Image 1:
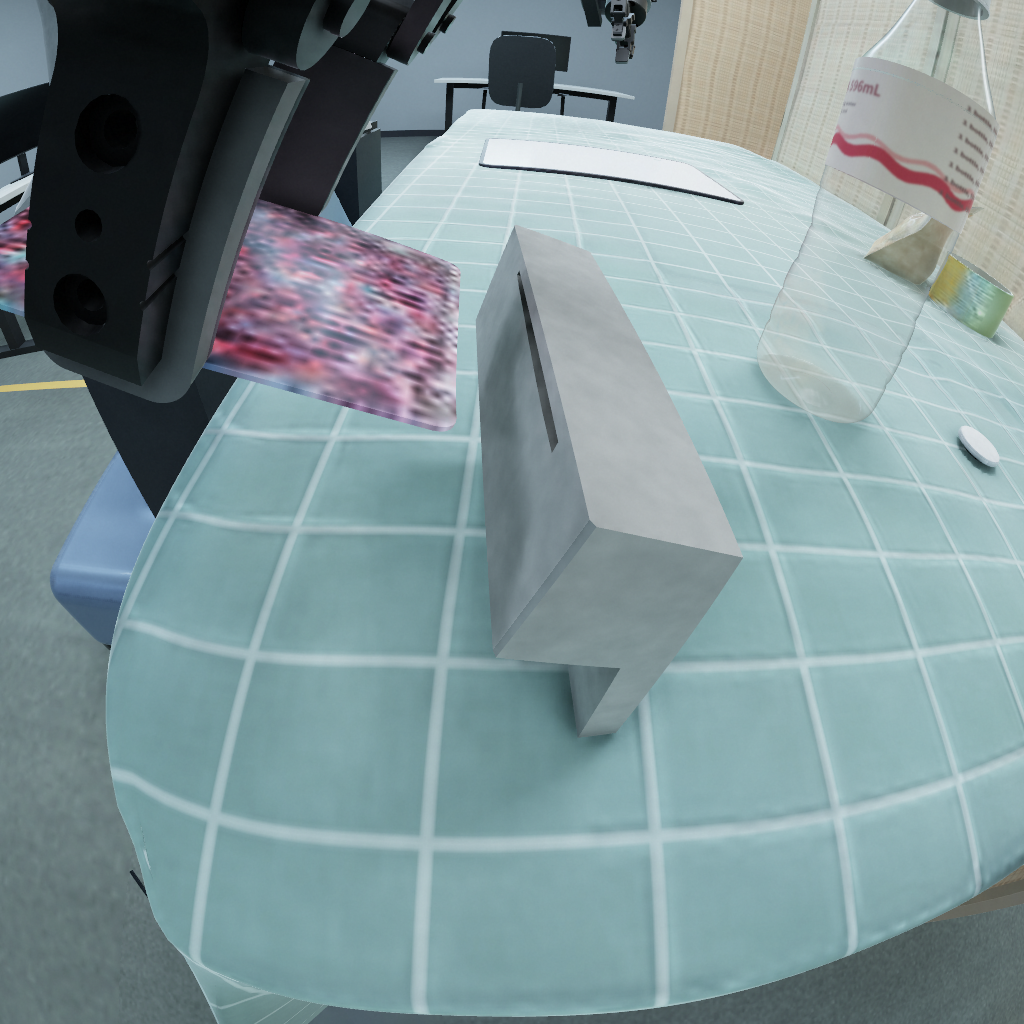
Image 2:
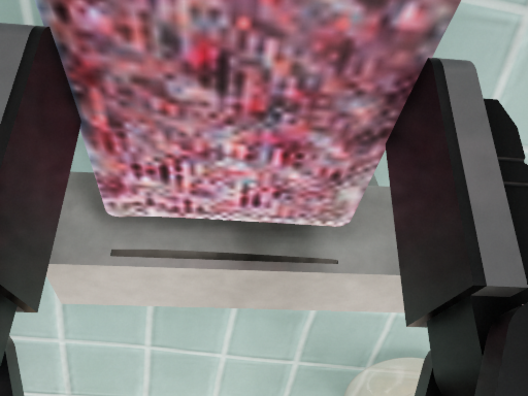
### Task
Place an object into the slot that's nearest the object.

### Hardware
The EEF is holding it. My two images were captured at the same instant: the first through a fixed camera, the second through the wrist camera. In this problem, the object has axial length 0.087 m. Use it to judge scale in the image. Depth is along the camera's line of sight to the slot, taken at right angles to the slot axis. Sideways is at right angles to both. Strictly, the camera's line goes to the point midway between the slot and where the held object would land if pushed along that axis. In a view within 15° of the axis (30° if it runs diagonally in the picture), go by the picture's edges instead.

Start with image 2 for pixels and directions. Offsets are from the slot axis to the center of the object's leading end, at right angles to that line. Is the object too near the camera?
No

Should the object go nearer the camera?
Yes

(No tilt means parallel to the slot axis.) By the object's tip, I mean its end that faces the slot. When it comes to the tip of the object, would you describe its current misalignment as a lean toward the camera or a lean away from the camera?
Away

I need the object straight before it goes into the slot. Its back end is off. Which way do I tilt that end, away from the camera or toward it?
Away from the camera.

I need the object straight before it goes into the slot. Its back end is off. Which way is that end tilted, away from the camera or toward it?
Toward the camera.
